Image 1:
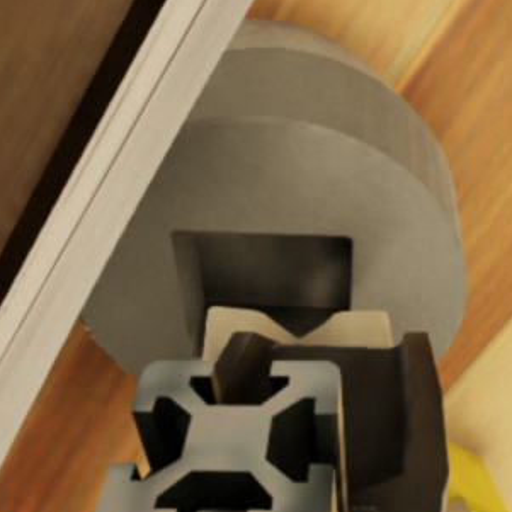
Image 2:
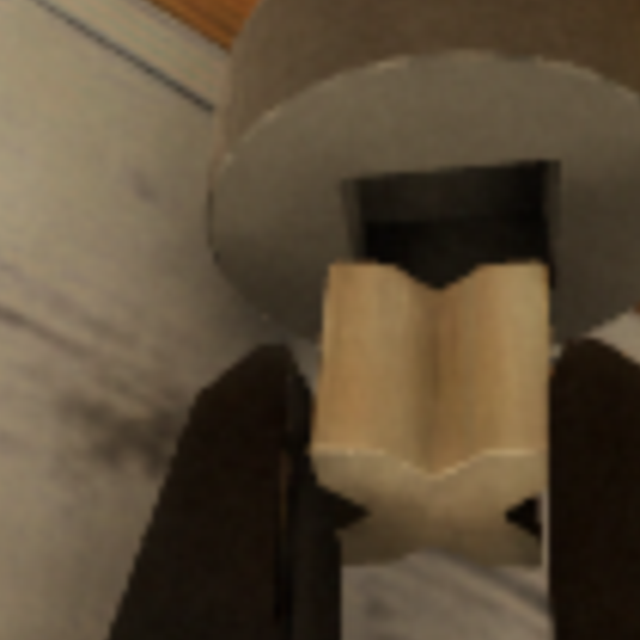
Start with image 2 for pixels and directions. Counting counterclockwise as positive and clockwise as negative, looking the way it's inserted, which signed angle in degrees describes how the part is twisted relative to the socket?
-3°

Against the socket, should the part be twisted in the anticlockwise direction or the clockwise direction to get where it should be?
anticlockwise

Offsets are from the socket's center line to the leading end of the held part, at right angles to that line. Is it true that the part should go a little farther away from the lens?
Yes

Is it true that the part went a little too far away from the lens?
No

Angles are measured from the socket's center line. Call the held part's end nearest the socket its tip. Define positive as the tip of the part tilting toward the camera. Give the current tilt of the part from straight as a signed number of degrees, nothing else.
-5

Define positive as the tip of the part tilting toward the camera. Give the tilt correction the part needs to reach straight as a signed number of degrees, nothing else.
5

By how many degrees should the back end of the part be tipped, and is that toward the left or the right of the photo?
4°, toward the right.

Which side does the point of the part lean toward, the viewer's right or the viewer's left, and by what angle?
The viewer's right, 4°

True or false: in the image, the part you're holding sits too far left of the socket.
True

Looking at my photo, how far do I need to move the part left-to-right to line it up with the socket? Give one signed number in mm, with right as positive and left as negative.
+3 mm

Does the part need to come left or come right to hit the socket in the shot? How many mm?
Right, 3 mm
